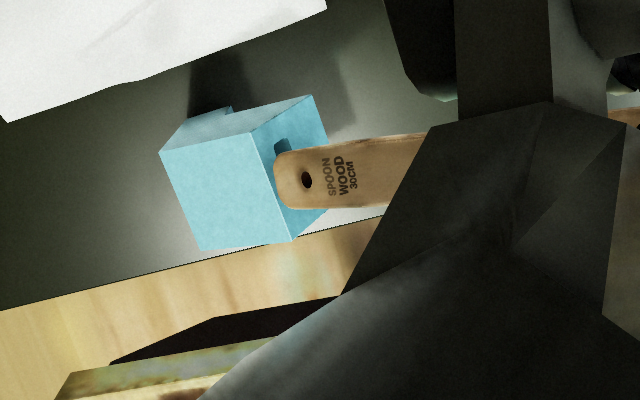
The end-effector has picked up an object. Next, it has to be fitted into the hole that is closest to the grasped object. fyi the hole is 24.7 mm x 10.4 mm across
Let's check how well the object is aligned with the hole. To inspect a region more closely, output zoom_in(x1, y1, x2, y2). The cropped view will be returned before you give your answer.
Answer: zoom_in(200, 30, 500, 330)
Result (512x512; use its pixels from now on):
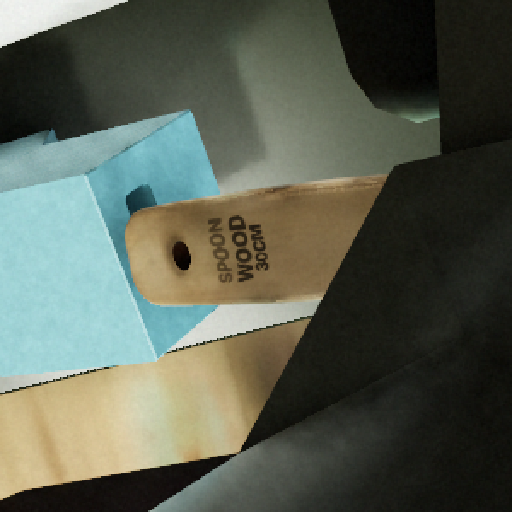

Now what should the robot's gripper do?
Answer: Tilt the object's tail end 17° away from the viewer, pivoting on its leading end. Turn it 14° anticlockwise, as seen from its tail end. Move the object 3.5 mm toward the top of the picture and 9.3 mm away from the viewer. Then guide it straight in.

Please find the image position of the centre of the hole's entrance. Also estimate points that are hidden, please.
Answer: (154, 238)

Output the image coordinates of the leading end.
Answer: (139, 257)

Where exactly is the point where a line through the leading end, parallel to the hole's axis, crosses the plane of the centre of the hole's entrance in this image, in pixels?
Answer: (131, 258)

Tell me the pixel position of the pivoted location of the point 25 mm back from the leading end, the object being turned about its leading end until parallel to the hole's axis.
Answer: (230, 242)
